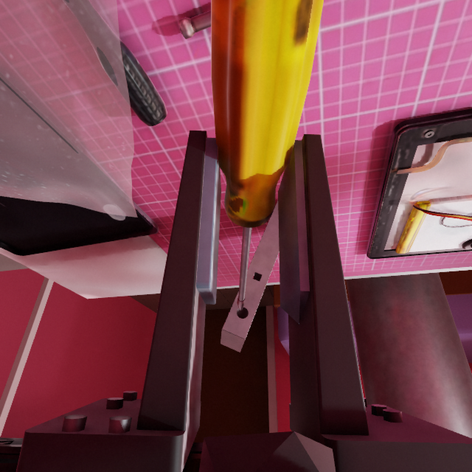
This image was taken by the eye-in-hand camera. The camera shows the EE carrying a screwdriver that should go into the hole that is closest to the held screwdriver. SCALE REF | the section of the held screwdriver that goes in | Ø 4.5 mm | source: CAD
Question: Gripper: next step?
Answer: Tilt the screwdriver's rear end 3° right, pivoting on its leading end. Shift the screwdriver 1.8 mm right and 2.8 mm to the far side. Then guide it straight in.
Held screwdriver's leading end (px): (240, 308)
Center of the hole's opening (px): (242, 312)
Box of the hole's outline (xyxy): [236, 307, 248, 318]
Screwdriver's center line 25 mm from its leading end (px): (241, 292)
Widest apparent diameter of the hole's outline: 12 px
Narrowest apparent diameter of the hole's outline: 11 px
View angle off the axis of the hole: 17°
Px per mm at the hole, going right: 1.6
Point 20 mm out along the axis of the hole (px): (245, 302)
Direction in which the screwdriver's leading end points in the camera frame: [-0.01, 0.54, 0.84]
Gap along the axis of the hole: 15.7 mm
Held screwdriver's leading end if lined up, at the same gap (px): (244, 304)
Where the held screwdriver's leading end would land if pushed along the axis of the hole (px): (238, 316)
